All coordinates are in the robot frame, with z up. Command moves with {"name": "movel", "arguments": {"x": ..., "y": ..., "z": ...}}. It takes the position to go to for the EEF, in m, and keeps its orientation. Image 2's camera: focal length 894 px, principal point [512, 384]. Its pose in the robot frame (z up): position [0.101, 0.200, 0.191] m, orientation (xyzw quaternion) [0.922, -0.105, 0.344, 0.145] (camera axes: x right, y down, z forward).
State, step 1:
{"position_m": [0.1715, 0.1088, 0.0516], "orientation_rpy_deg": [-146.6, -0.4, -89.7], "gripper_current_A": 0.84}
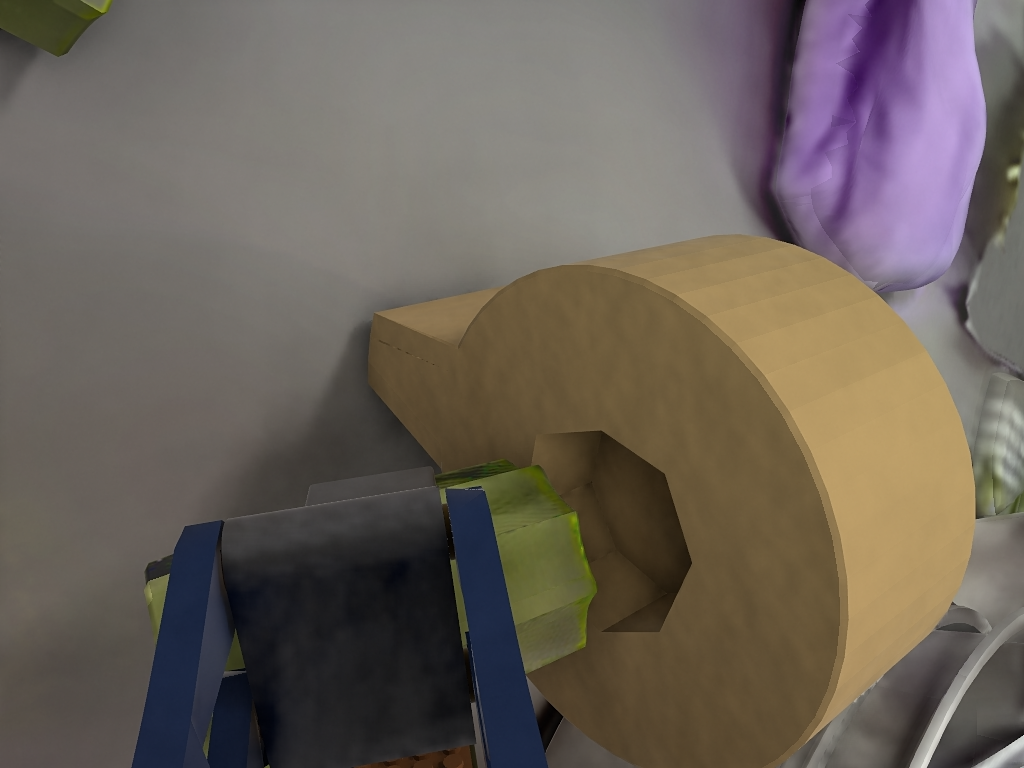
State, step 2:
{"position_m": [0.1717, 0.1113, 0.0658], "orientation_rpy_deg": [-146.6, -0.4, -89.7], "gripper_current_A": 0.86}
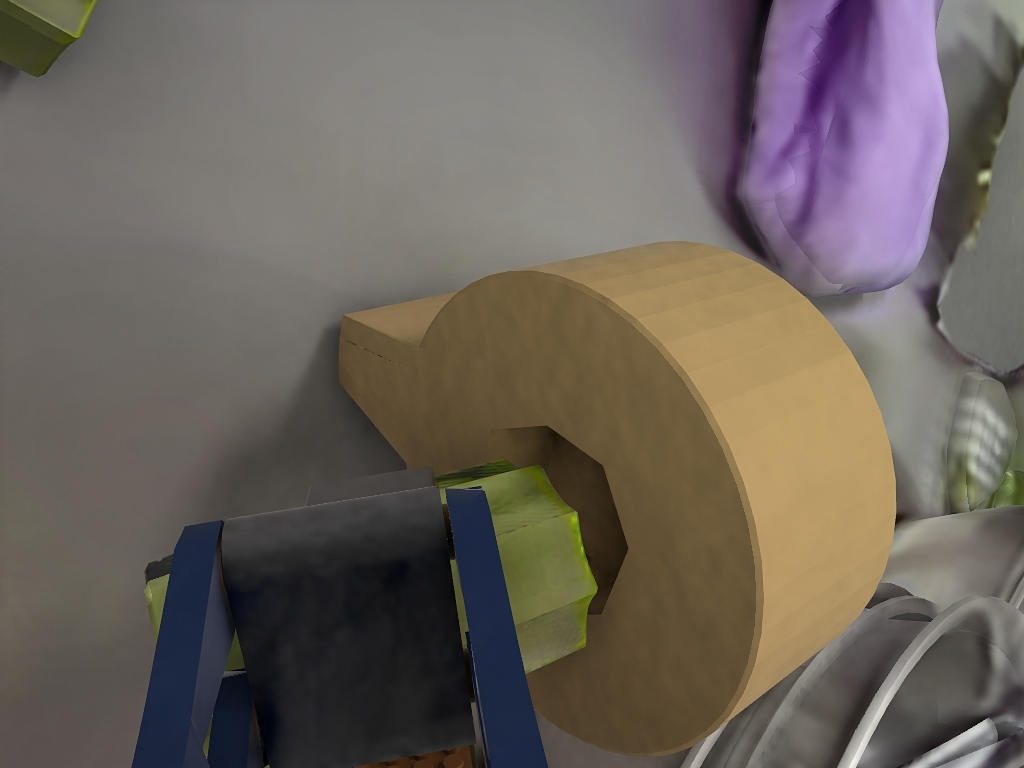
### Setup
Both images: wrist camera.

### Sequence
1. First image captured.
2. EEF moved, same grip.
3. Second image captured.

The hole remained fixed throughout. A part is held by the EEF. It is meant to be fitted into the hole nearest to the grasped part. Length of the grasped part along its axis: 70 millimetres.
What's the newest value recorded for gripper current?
0.86 A

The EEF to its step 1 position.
{"name": "movel", "arguments": {"x": 0.1715, "y": 0.1088, "z": 0.0516}}
